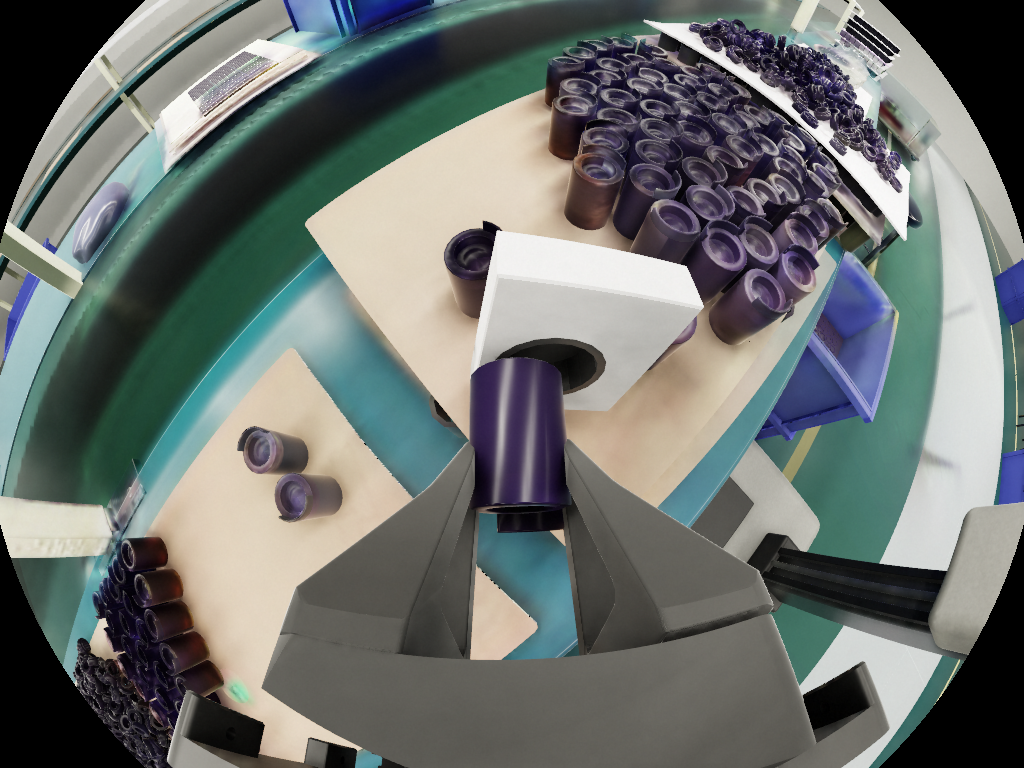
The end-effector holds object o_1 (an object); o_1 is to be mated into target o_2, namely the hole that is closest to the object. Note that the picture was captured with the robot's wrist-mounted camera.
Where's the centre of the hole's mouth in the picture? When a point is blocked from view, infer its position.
[548, 371]

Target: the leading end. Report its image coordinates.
[515, 378]

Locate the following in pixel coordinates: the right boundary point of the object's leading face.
[561, 375]

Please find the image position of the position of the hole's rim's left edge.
[499, 375]

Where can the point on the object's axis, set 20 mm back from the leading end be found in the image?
[517, 436]

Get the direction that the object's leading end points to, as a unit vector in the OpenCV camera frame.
[-0.03, -0.91, 0.42]

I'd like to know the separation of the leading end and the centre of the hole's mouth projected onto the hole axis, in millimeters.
3.8

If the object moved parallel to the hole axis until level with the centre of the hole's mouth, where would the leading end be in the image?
[515, 368]

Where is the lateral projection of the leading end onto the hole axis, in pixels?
[549, 381]

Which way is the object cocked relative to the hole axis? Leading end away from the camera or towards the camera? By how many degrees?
3 degrees towards

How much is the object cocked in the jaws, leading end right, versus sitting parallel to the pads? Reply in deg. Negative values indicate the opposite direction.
0

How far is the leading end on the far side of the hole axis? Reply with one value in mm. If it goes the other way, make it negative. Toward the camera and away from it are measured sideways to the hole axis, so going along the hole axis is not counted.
-3.6

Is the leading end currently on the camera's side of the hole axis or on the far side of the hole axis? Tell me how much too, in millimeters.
3.6 mm to the camera's side

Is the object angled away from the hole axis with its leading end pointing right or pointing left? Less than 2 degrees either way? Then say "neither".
neither
